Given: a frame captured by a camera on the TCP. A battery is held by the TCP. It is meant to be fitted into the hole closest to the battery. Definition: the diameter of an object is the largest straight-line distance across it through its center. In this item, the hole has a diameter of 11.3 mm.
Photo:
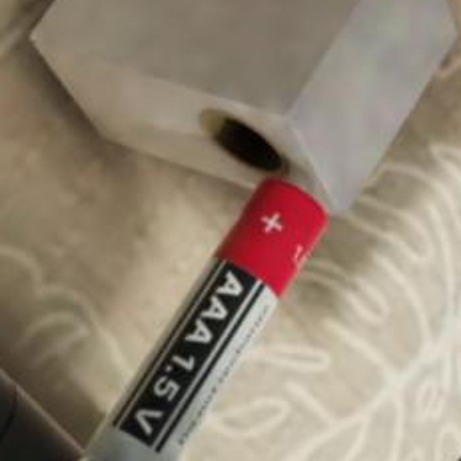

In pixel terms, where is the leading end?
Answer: (299, 193)
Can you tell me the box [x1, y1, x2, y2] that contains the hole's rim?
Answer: [207, 115, 281, 171]
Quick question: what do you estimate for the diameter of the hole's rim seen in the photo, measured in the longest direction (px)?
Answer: 87
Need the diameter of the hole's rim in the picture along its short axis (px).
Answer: 32
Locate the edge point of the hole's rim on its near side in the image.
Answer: (252, 129)
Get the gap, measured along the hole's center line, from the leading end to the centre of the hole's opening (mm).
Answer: 2.9
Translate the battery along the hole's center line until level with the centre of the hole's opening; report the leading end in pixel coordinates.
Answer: (310, 175)
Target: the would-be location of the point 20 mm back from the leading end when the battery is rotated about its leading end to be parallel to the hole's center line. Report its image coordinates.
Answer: (219, 320)
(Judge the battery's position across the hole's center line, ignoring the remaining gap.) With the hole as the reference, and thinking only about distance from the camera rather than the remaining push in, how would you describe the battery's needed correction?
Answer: Further from the camera
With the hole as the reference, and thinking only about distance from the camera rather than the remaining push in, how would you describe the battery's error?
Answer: Closer to the camera than the target
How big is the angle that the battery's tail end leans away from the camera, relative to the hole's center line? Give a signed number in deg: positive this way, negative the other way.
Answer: 0
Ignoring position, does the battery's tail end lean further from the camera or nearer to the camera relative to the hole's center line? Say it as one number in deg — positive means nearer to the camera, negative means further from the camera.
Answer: 0
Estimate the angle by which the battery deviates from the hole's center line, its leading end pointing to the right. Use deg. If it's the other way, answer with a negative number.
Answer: 0
